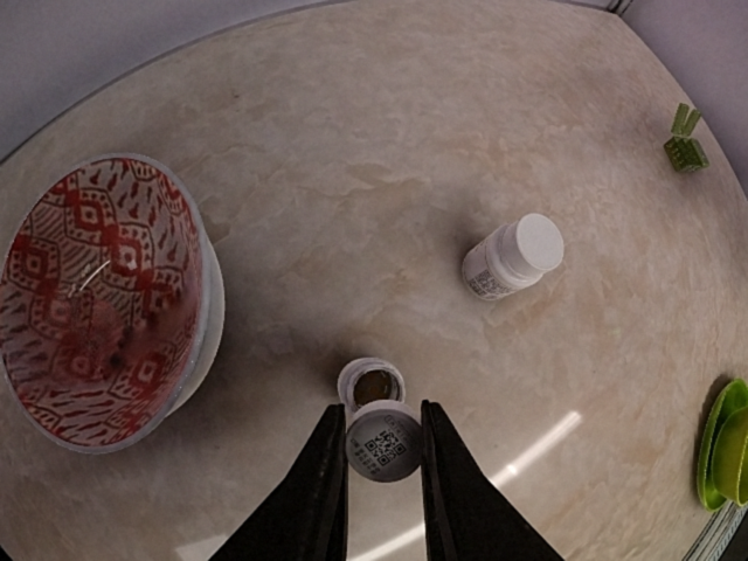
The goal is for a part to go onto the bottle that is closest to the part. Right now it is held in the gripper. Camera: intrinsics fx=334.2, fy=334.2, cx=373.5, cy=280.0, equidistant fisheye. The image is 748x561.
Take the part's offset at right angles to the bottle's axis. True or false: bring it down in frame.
False

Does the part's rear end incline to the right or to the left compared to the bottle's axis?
Left

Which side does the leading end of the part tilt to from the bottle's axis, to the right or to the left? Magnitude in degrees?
Right, 10°

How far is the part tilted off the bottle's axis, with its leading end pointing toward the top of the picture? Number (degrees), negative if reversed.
5

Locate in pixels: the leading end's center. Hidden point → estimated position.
[385, 436]

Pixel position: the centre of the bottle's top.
[378, 394]

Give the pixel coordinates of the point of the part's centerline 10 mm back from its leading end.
[385, 446]

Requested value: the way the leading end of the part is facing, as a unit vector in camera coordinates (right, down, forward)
[0.05, 0.15, 0.99]

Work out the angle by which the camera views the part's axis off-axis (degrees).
18°

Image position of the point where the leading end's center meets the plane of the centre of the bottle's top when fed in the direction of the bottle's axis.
[377, 425]
